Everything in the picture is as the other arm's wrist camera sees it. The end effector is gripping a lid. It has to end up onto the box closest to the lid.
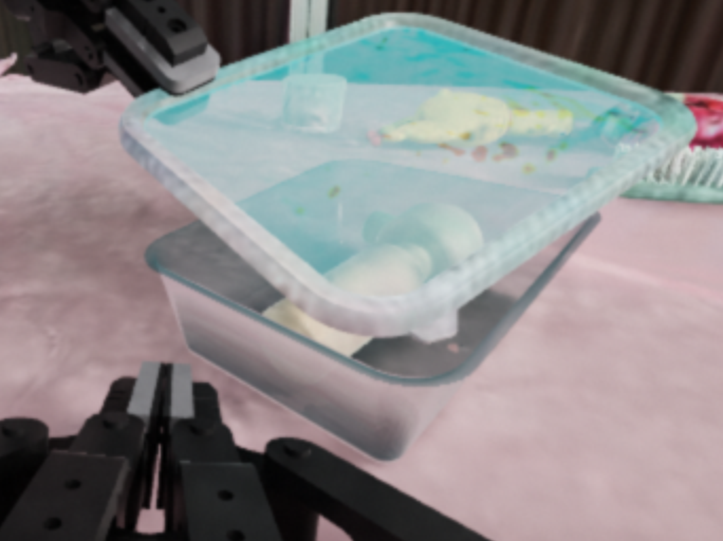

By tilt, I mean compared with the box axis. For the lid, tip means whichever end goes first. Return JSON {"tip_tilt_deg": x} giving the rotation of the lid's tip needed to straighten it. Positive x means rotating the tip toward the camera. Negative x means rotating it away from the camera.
{"tip_tilt_deg": 15}

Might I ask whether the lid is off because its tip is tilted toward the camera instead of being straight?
No

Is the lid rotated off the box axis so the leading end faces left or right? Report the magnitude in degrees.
Left, 7°

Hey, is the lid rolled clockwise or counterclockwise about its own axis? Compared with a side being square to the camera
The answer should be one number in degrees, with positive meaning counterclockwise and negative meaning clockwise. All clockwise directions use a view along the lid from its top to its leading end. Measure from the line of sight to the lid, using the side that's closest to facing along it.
-30

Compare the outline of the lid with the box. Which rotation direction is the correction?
Counterclockwise

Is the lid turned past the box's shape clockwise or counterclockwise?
clockwise

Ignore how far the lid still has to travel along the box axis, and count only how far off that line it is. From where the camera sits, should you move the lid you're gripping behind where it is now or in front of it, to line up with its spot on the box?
Behind
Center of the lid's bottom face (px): [395, 129]
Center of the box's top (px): [377, 229]
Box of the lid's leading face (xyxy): [87, 14, 710, 386]
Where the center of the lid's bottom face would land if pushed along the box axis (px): [379, 242]
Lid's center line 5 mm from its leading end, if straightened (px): [397, 112]
